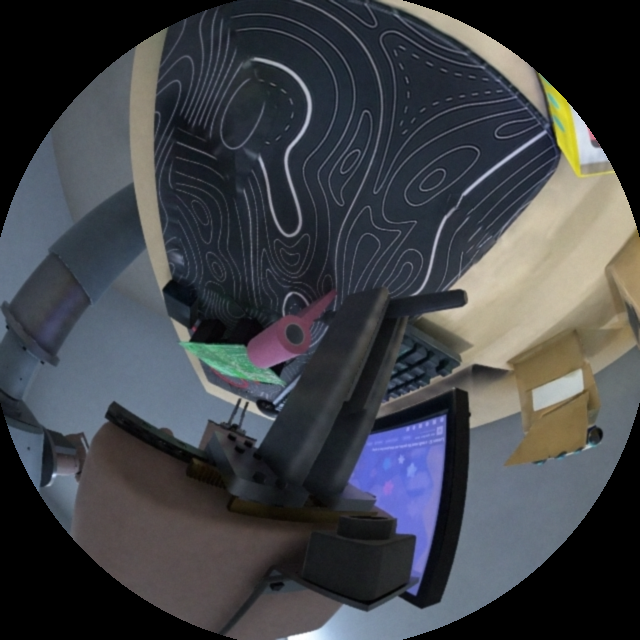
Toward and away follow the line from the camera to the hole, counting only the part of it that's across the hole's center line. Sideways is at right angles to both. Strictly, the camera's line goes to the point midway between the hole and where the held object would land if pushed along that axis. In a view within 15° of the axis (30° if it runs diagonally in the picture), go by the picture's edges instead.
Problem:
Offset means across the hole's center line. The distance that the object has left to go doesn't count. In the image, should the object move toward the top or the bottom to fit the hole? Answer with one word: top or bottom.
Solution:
bottom
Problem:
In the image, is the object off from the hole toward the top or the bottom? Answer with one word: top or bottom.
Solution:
top
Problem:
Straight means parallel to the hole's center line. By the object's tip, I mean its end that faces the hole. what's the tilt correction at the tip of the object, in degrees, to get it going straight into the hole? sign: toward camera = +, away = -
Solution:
+12°
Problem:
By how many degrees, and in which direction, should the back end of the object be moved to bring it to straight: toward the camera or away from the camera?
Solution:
12°, away from the camera
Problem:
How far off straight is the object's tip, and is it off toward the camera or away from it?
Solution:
12°, away from the camera
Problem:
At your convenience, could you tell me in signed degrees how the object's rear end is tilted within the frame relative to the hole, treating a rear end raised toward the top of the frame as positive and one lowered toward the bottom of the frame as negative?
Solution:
-12°
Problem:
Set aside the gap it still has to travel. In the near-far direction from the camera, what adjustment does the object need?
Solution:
Move it nearer the camera.
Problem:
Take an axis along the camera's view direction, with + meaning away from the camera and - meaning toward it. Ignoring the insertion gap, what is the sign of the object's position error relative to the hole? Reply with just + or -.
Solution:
+
